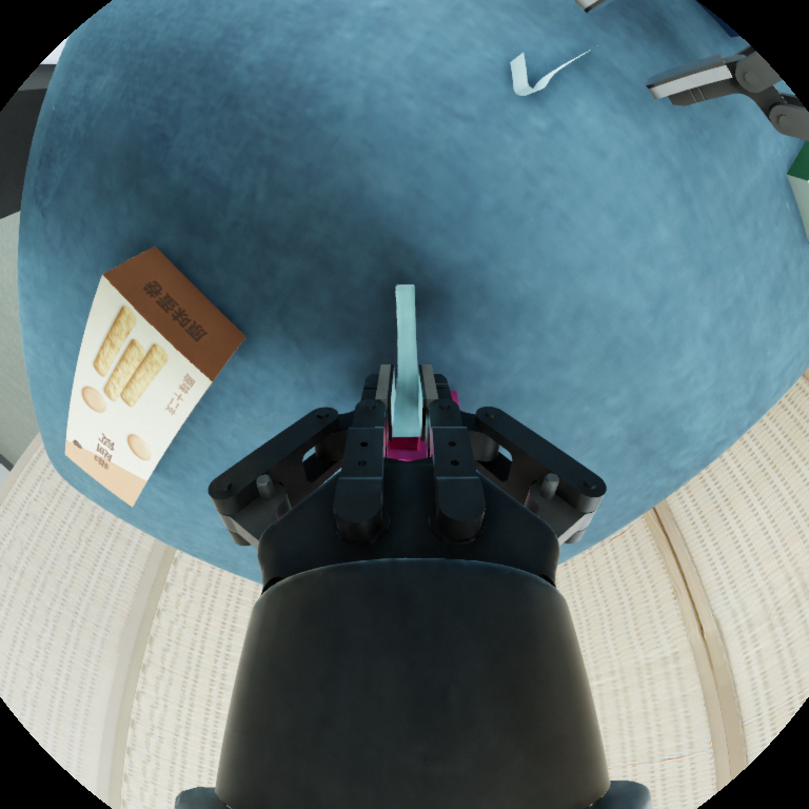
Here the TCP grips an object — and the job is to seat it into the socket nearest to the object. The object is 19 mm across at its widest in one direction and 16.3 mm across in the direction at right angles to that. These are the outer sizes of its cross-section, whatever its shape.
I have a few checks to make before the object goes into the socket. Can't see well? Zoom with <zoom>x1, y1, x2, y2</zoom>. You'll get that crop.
<zoom>300, 300, 520, 520</zoom>
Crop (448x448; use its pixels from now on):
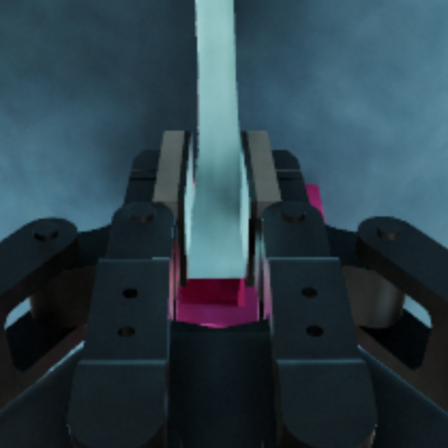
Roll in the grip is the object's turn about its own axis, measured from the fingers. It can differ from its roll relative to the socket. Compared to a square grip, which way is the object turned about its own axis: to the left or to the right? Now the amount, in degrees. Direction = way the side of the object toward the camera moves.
Left, 0.2°
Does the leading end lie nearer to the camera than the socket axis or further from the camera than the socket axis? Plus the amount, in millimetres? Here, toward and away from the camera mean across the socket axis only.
Further, 2.0 mm
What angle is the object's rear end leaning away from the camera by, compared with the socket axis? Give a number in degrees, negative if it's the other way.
16.1
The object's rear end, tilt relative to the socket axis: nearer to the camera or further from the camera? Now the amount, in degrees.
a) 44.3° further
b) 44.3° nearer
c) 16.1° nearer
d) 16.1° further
d
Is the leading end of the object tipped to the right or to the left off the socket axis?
Right
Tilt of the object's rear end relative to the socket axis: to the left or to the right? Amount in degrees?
Left, 5.5°
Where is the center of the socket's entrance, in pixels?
[212, 278]
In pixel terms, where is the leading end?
[212, 261]
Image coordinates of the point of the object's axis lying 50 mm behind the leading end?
[208, 77]
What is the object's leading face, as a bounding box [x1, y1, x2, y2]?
[180, 245, 244, 278]
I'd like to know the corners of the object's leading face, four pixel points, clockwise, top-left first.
[183, 246], [241, 245], [244, 277], [180, 278]
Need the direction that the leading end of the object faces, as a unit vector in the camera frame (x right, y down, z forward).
[0.02, 0.92, 0.39]
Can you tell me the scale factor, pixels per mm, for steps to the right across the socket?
3.7
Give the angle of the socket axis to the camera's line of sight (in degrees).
45.6°
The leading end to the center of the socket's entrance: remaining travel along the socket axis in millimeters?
4.4 mm
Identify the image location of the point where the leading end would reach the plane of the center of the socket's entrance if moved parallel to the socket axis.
[211, 273]
